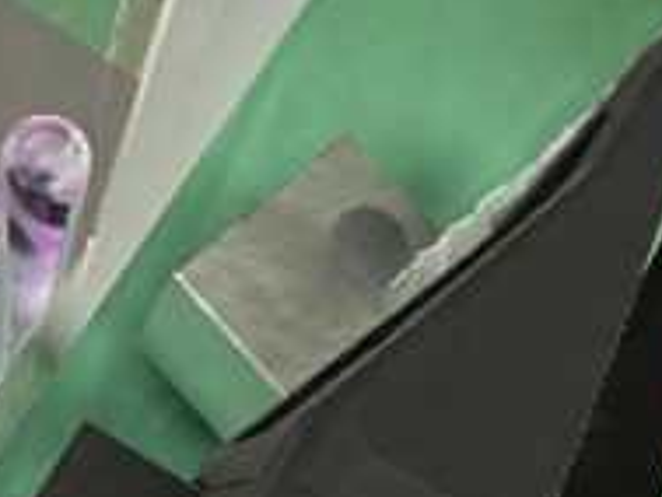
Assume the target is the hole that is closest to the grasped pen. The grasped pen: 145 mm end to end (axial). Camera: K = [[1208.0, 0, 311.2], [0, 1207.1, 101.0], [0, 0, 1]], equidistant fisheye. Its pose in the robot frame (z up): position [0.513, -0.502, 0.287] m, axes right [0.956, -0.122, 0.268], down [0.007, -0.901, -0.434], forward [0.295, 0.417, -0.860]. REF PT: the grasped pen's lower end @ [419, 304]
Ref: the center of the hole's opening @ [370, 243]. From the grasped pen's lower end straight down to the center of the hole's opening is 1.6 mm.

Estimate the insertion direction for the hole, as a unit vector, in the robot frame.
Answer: [0.00, 0.00, -1.00]
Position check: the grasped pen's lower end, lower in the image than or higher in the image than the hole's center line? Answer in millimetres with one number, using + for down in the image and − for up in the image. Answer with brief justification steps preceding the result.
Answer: Leading end at [419, 304], hole at [370, 243]
Gap along the axis ≈ 1.6 mm
Pushed straight in, it lands at [416, 306]
Its miss has a component of 59.8 px down in the image
Scale that way ≈ 4.43 px/mm
Offset = 59.8 / 4.43 = 13.5 mm
Final answer: 13.5
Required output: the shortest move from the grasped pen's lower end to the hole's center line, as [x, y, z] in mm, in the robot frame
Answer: [-8.3, 14.7, 0.0]
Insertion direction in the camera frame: [-0.27, 0.43, 0.86]
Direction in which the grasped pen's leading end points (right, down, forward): [-0.22, 0.37, 0.90]
